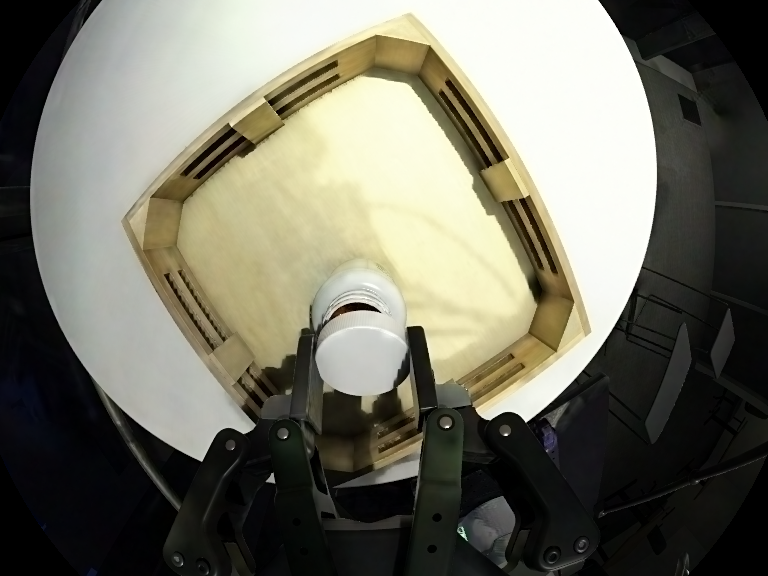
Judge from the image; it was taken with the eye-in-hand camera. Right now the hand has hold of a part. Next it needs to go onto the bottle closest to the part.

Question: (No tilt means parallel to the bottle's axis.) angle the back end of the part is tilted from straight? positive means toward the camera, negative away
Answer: -18°

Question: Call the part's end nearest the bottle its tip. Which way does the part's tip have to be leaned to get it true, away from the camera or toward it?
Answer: Away

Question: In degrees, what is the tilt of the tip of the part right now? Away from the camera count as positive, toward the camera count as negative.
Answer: -18°

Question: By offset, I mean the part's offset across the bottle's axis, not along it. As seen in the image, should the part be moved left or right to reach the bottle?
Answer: Left
